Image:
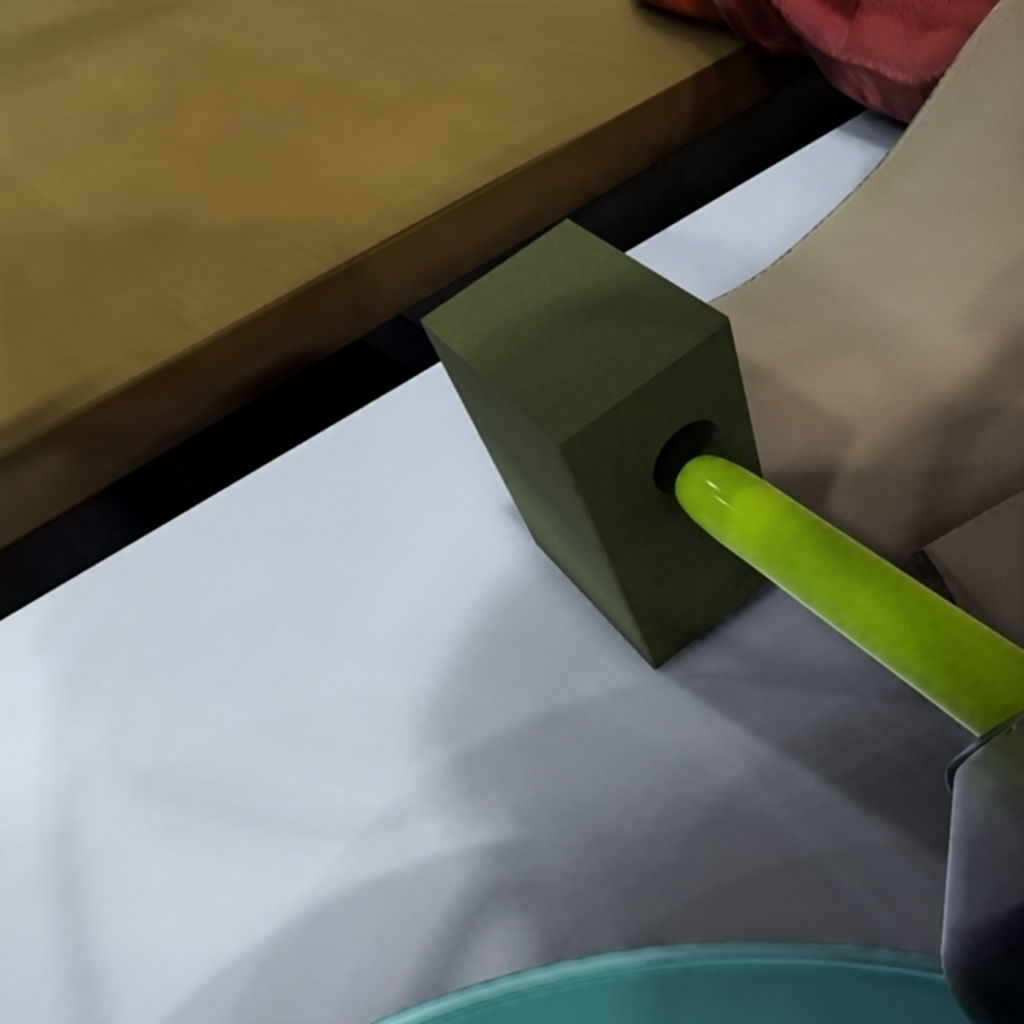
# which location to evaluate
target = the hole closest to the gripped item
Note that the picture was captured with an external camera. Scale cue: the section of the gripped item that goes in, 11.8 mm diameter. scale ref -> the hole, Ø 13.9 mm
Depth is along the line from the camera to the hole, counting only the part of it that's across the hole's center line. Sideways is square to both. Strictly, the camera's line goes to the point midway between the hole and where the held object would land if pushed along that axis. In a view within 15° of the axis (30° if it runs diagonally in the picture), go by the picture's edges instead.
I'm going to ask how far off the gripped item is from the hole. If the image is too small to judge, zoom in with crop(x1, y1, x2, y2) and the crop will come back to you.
crop(620, 390, 910, 680)
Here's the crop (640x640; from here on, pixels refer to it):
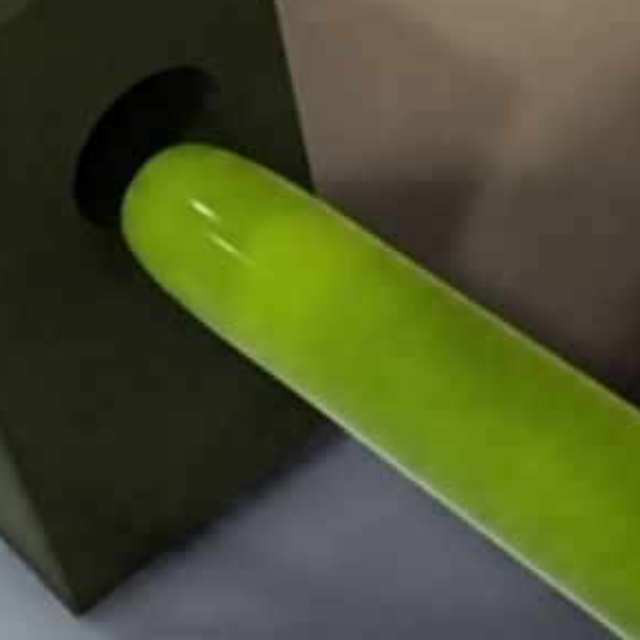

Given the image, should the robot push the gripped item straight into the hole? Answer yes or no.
No. Swing the gripped item's back end 3 degrees down in the image, pivoting on its leading end. Move the gripped item 1.9 mm up in the image and 2.2 mm towards the camera. Then push it straight in.

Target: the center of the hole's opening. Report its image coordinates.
x=149, y=149

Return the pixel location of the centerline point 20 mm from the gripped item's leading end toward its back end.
x=358, y=329

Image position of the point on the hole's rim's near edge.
x=104, y=112

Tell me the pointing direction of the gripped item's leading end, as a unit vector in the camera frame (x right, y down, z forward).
[-0.56, -0.50, 0.66]

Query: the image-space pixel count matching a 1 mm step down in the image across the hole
13.7

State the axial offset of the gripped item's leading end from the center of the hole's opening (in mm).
1.3

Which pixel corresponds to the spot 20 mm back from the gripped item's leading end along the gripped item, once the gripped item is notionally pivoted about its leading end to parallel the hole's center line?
x=343, y=340

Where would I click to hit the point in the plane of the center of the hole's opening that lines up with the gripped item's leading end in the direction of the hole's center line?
x=146, y=181
